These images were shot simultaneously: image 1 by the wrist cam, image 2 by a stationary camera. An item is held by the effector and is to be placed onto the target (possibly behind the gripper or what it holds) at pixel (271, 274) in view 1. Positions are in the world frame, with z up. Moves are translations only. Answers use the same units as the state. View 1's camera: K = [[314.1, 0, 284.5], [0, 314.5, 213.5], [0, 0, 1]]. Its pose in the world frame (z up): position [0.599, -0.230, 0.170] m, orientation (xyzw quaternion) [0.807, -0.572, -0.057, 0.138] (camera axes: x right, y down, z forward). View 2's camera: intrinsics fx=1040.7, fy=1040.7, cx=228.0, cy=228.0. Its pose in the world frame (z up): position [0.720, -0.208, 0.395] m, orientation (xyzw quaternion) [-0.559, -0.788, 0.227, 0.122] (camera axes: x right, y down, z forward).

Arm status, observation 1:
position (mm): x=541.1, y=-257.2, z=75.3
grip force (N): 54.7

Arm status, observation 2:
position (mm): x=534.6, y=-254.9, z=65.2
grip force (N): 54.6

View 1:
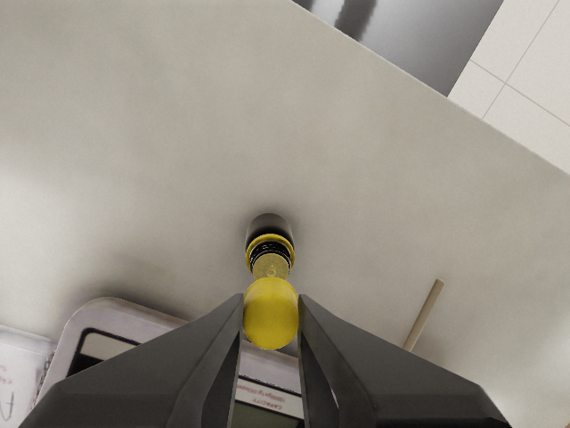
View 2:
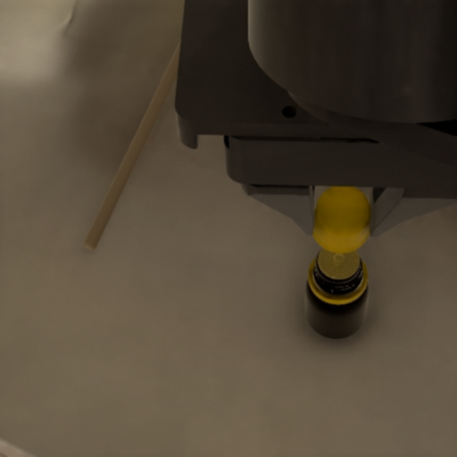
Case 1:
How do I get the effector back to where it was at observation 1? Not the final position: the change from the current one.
x=6.5, y=-2.3, z=10.1

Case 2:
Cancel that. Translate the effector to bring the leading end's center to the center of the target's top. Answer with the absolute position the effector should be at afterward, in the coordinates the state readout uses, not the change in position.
x=541.7, y=-252.8, z=54.6

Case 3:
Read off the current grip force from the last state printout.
54.6 N
